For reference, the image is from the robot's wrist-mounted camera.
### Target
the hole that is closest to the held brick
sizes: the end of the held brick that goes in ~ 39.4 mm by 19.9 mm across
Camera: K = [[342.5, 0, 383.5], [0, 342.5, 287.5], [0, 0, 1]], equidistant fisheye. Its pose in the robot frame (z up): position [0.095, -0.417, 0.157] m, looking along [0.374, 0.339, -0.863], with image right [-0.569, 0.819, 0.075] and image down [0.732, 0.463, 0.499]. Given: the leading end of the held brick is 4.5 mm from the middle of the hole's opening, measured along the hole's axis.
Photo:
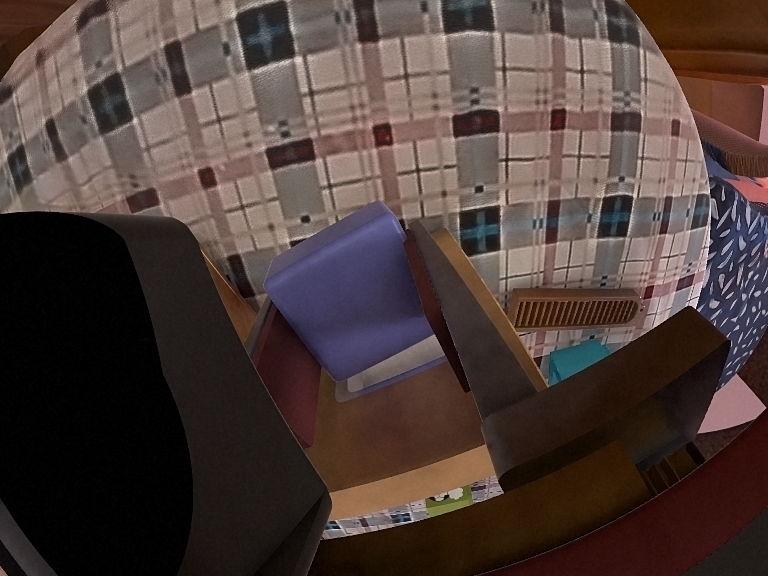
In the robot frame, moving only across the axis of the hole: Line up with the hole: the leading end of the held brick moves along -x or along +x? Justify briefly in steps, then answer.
Move right ≈ 5.2 mm, along [-0.85, 0.47, -0.24]
Move farther from the camera ≈ -0.4 mm, along [0.21, -0.12, -0.97]
x: 5.2 × -0.85 + -0.4 × 0.21 = -4.5 mm
So: -x
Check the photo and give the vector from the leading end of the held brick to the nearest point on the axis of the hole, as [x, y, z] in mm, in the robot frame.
[-4.5, 2.5, -0.8]
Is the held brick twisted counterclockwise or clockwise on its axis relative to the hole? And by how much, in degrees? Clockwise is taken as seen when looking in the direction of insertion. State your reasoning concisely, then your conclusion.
Across its leading end, its midline runs from (335, 367) to (440, 313)
Matched to the hole, that would run from (335, 363) to (442, 317)
So it's rolled about 7° counterclockwise
So: counterclockwise, 7 degrees
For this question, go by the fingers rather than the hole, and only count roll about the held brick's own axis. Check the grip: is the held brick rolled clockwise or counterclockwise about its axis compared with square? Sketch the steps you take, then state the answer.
Across its leading end, its midline runs from (335, 367) to (440, 313)
Square in the fingers, that would run from (335, 362) to (442, 317)
So it's rolled about 8° counterclockwise
So: counterclockwise
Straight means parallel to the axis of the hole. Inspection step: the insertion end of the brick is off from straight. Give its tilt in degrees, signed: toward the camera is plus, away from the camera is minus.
2°
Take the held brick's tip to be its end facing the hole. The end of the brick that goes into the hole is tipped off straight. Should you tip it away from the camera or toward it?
away
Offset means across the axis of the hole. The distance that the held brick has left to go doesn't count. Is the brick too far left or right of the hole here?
left
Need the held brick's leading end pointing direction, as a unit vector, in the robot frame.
[0.49, 0.87, 0.03]
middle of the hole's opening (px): (406, 342)
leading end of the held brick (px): (387, 341)
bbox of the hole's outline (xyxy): [347, 295, 480, 394]
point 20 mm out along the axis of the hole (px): (379, 297)
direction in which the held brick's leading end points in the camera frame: [0.44, 0.78, 0.45]
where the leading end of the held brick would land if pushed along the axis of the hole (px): (392, 350)
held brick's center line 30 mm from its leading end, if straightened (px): (340, 267)
